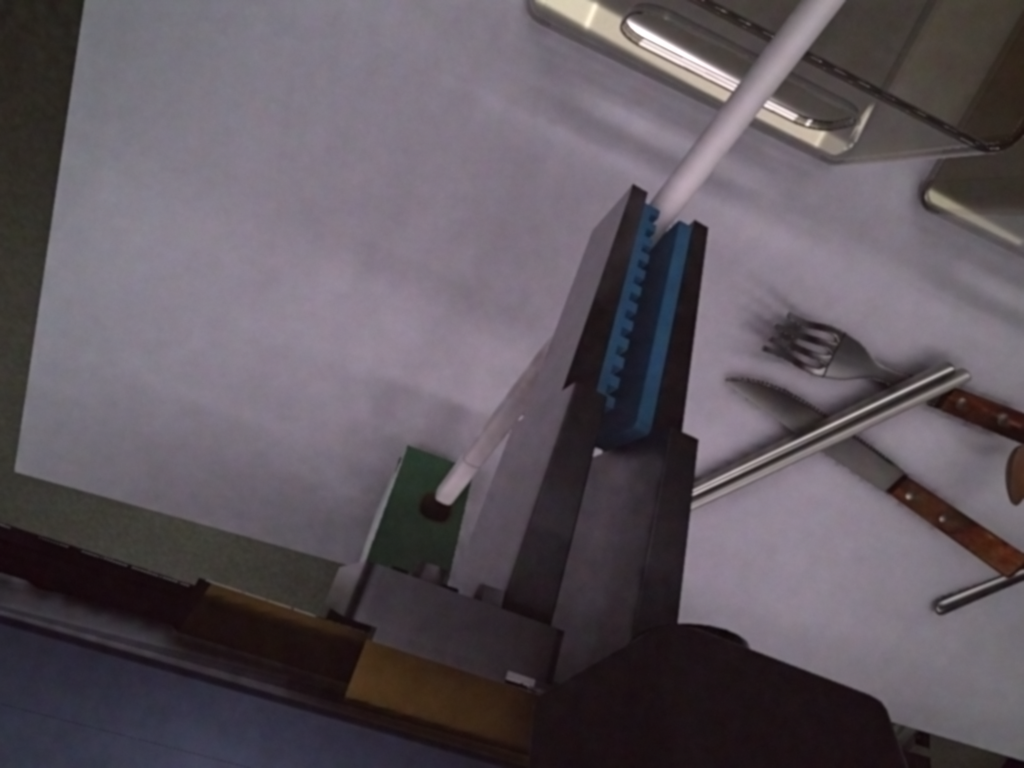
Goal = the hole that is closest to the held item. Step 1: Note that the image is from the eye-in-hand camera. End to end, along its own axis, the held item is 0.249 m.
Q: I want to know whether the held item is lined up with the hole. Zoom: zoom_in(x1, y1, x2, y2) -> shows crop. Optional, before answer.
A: zoom_in(370, 430, 530, 590)
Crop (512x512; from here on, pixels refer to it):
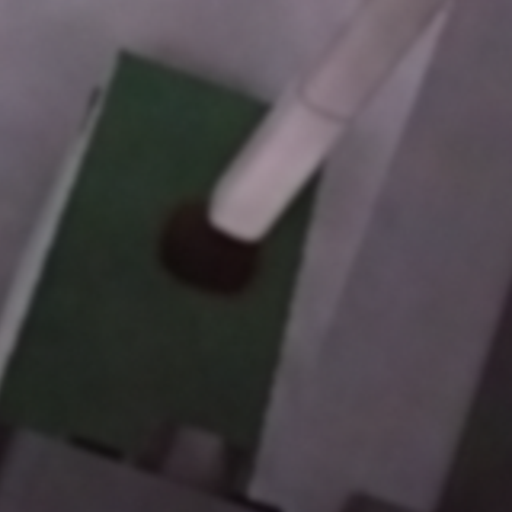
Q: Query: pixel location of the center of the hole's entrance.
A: (210, 247)
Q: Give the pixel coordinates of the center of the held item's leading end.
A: (237, 212)
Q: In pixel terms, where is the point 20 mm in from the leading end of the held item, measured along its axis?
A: (307, 121)
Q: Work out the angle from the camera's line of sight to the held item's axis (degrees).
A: 36
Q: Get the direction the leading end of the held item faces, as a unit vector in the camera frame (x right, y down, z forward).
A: [-0.45, 0.62, 0.65]
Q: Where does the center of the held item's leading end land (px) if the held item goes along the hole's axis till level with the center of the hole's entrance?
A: (199, 281)
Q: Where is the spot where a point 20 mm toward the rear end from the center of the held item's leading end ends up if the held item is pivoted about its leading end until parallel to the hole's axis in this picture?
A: (295, 109)
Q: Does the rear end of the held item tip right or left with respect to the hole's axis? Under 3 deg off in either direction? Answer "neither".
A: right
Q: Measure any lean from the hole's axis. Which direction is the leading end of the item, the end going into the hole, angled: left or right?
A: left
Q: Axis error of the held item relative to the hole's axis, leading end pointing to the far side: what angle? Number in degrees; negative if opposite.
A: 1
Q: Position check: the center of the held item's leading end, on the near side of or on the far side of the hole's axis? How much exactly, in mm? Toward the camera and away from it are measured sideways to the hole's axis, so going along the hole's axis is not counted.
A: 5.0 mm to the near side
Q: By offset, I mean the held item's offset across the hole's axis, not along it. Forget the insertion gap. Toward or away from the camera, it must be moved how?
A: Away from the camera
